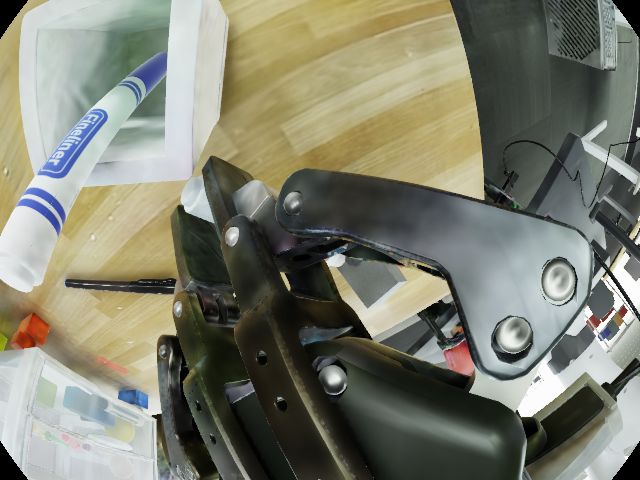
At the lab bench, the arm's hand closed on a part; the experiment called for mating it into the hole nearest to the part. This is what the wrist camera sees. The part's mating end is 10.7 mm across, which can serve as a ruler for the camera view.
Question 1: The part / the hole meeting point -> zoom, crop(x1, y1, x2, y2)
crop(300, 220, 400, 320)
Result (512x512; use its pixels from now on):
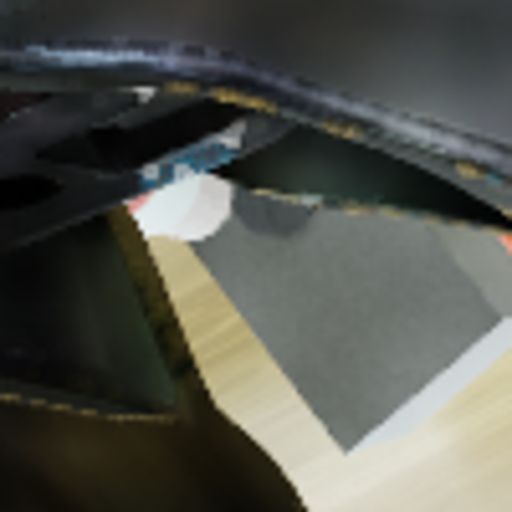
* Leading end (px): (224, 211)
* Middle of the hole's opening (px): (275, 190)
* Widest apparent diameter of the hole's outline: 97 px
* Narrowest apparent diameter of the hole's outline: 87 px
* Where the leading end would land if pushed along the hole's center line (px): (269, 216)
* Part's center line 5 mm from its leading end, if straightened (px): (207, 209)
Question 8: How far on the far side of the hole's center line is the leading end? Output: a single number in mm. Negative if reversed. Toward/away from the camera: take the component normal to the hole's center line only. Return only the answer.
0
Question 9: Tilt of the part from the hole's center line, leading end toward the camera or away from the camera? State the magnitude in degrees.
5° toward
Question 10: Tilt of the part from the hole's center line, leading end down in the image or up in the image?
Down
